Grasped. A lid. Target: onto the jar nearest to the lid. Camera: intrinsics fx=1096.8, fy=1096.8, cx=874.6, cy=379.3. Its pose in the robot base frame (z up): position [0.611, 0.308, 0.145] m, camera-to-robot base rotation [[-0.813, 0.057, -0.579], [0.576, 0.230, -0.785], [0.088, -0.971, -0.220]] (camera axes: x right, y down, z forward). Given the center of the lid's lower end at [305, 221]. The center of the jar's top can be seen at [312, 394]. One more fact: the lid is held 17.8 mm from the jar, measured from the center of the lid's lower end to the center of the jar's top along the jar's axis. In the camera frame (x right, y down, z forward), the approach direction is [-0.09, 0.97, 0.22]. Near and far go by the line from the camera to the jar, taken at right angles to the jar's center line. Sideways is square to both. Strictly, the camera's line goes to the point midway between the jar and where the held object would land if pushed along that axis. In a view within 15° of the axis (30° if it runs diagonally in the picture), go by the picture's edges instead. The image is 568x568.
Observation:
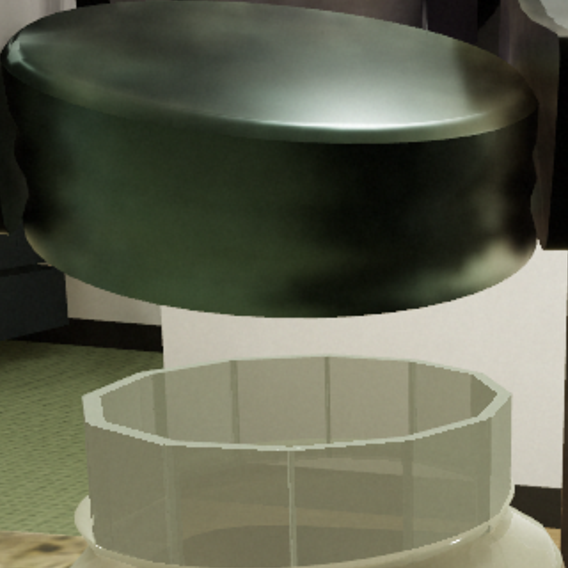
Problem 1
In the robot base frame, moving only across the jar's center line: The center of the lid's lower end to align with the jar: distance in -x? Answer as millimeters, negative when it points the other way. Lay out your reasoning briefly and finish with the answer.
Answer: Move right ≈ 0.2 mm, along [-0.99, 0.15, 0.00]
Move away from the camera ≈ 0.2 mm, along [-0.15, -0.99, 0.00]
x: 0.2 × -0.99 + 0.2 × -0.15 = -0.2 mm
So: 0.2
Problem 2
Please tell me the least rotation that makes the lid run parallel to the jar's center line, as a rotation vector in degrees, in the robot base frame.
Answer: [15, -3, 0]
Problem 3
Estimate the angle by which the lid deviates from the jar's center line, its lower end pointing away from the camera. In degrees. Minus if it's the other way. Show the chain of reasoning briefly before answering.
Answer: If it were straight, the lid would be seen about 84° from end-on
It's seen about 69° from end-on
Its back end leans 84 - 69 = 15° towards the camera, so its lower end points away from the camera
So: 15
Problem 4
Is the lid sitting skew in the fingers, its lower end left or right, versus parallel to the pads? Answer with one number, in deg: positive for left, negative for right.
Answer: 0
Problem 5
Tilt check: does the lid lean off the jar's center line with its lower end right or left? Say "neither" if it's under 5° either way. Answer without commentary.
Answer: neither
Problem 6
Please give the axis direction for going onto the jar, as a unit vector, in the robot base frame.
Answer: [0.00, 0.00, -1.00]
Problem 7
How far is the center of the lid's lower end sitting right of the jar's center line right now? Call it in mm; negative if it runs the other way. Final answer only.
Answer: -0.2
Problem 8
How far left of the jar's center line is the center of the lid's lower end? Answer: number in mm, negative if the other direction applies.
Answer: 0.2
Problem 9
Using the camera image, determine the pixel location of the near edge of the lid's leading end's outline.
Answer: [308, 321]
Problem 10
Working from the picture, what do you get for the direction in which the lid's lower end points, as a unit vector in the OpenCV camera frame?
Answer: [-0.19, 0.88, 0.44]
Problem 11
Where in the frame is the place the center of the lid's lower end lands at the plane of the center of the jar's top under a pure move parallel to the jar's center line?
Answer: [309, 395]
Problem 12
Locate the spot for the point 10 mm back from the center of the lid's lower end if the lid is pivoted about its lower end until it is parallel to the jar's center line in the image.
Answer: [302, 117]
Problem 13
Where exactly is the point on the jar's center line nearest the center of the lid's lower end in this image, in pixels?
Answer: [307, 221]
